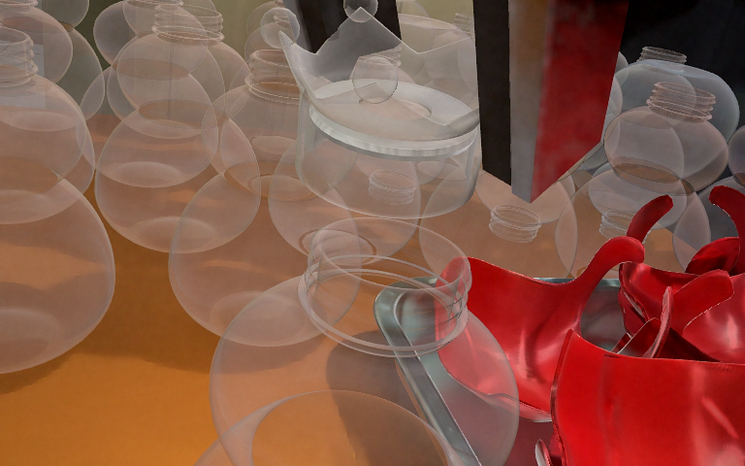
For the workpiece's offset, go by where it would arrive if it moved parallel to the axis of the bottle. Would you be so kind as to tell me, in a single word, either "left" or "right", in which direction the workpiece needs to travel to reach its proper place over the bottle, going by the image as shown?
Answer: right

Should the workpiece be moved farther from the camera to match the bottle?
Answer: Yes

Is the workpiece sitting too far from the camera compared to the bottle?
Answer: No

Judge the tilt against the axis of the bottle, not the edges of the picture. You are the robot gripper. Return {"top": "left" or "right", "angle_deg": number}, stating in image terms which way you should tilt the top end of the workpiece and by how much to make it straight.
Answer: {"top": "right", "angle_deg": 2}

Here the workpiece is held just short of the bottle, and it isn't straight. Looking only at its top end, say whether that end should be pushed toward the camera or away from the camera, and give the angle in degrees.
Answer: Away from the camera, 8°
